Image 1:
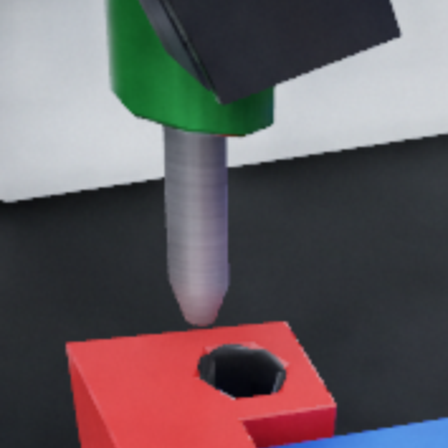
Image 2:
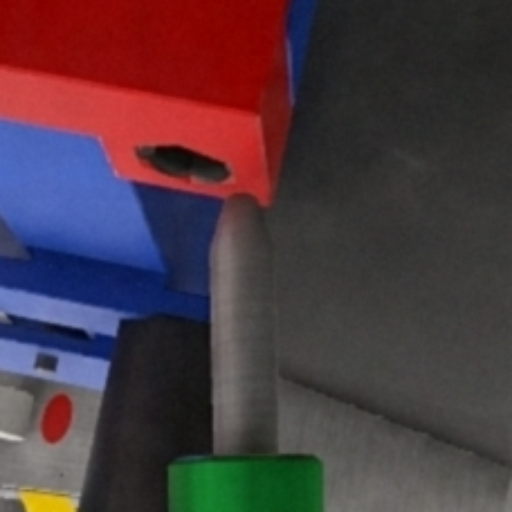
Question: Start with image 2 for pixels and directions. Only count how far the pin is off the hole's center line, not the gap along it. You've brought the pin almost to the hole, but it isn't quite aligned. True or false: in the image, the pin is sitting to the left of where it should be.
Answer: False

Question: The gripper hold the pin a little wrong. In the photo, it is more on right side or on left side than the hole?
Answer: Right side

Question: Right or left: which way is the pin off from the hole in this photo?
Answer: It's off to the right.

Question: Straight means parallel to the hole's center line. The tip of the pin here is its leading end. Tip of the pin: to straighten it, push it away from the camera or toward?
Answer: Away

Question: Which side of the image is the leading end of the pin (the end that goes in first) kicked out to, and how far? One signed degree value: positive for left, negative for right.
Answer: 13.7°

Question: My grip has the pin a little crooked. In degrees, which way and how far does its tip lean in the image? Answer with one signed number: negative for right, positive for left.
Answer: 13.7°

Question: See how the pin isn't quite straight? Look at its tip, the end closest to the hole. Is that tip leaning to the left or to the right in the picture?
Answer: Left

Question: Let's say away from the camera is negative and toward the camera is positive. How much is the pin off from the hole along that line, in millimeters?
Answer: +3.6 mm

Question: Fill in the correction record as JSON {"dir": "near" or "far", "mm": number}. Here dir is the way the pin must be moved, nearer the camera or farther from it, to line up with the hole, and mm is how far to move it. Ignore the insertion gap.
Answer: {"dir": "far", "mm": 3.6}

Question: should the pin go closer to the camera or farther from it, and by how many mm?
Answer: farther from the camera, 3.6 mm
